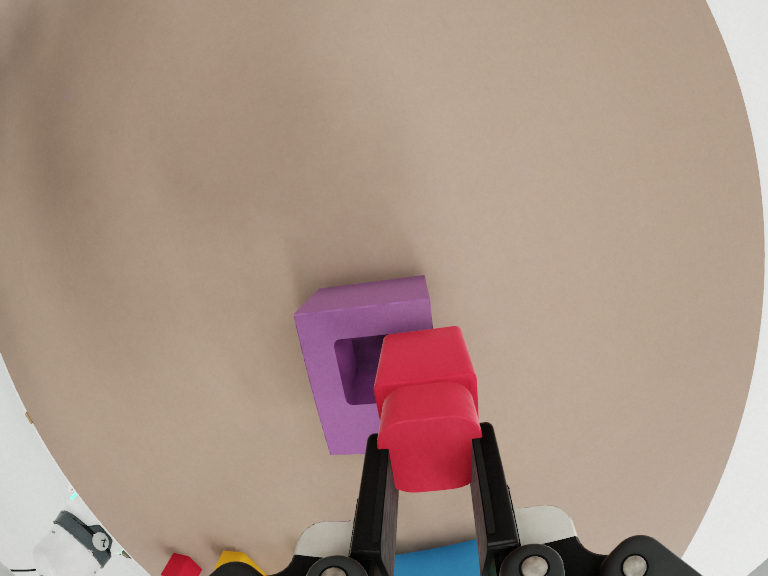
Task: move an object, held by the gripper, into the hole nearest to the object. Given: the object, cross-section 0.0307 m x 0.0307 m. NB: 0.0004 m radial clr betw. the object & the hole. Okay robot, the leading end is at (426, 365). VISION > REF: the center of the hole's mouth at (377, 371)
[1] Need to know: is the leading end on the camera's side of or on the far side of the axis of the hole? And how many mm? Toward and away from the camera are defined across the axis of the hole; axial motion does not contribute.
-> camera's side, 5 mm
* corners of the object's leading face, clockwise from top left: (382, 334), (461, 324), (466, 392), (393, 401)
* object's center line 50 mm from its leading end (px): (430, 446)
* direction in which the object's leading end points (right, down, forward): [0.08, -0.23, 0.97]
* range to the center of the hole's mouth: 14.1 cm
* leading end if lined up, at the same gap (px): (376, 373)
